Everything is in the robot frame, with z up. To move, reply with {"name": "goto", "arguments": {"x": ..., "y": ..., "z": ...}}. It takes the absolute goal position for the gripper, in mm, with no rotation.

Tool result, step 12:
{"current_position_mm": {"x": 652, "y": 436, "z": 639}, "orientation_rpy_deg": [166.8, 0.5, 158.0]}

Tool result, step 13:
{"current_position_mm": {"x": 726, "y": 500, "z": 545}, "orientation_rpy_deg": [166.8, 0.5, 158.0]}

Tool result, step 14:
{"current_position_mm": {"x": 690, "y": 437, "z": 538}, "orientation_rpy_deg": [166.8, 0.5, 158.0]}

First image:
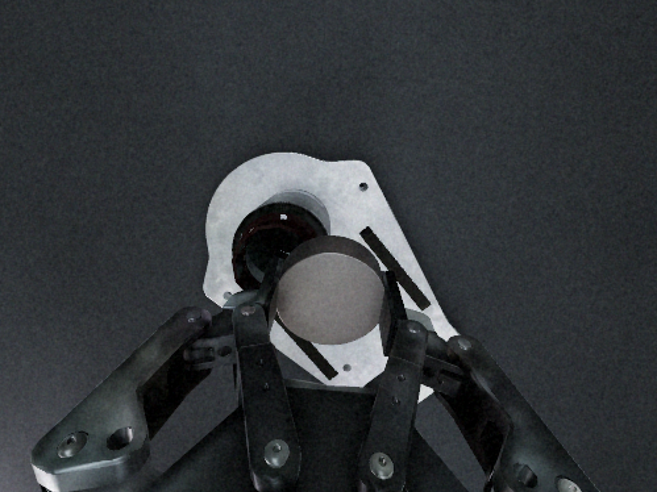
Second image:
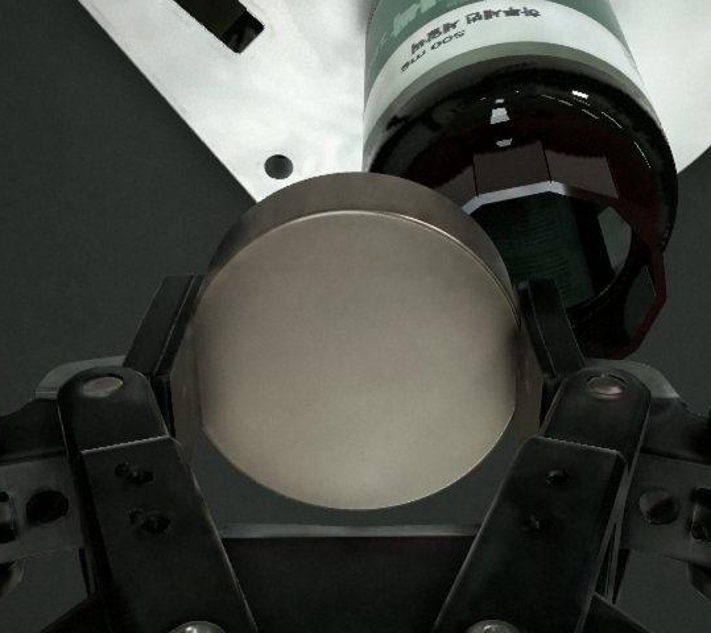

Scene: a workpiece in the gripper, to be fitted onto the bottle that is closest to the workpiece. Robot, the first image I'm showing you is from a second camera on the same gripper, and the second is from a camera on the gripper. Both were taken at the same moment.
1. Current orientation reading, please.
[166.8, 0.5, 158.0]
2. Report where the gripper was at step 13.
{"x": 726, "y": 500, "z": 545}
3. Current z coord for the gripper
538
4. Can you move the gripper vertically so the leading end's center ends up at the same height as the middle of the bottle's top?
{"name": "goto", "arguments": {"x": 690, "y": 437, "z": 528}}
